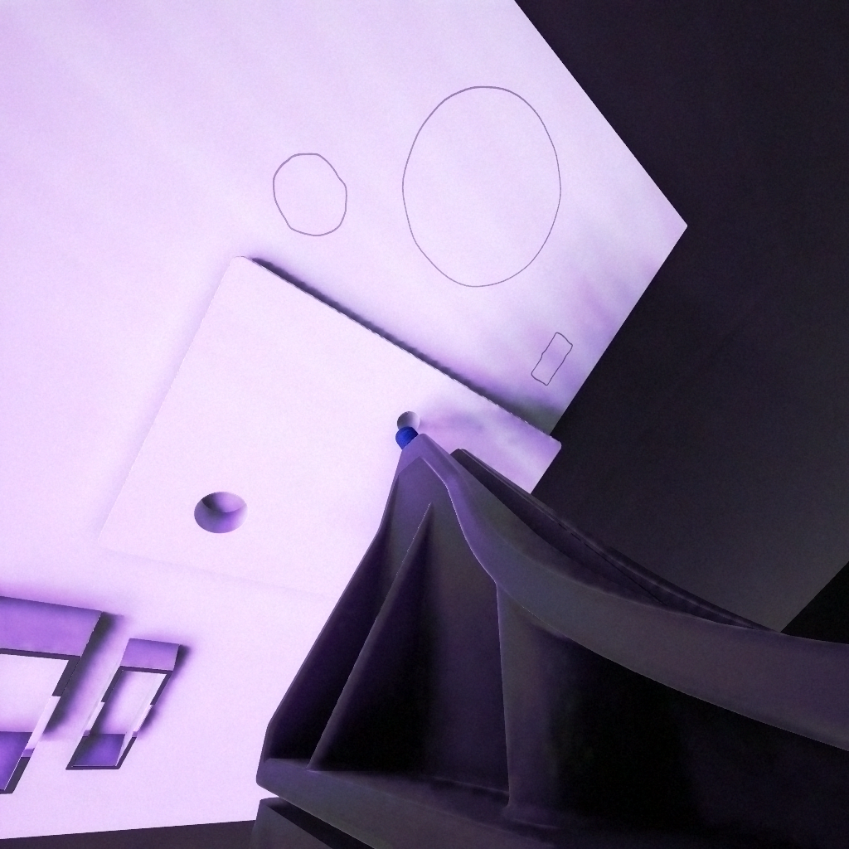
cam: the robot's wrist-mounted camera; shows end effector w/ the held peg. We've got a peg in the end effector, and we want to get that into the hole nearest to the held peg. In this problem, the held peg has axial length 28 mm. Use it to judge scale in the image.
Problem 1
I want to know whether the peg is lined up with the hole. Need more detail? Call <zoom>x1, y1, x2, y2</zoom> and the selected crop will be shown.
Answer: <zoom>360, 380, 460, 480</zoom>
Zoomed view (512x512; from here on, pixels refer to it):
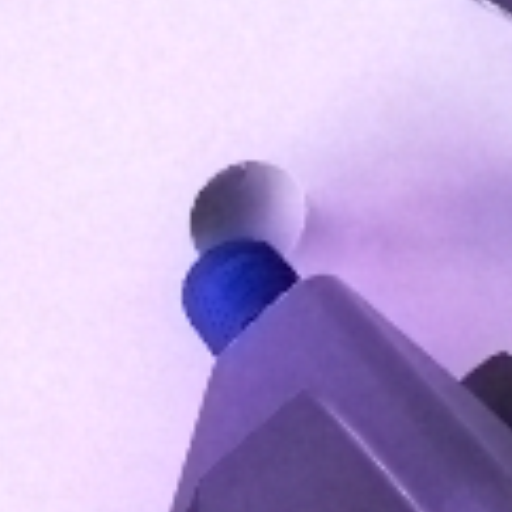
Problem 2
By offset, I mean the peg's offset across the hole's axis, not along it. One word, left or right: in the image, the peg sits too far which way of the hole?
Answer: left
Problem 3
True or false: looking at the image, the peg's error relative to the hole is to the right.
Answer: False
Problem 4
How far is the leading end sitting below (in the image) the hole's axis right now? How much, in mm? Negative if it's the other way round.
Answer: 0.2
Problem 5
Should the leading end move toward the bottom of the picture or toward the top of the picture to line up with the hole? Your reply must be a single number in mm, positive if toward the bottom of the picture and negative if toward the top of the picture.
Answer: -0.2
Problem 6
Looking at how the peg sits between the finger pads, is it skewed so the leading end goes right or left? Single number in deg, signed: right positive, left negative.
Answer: -5
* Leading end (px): (233, 287)
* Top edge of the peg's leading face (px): (233, 234)
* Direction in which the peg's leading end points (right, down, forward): [-0.35, -0.37, 0.86]
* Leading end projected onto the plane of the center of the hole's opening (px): (189, 229)
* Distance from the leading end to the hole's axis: 4.6 mm
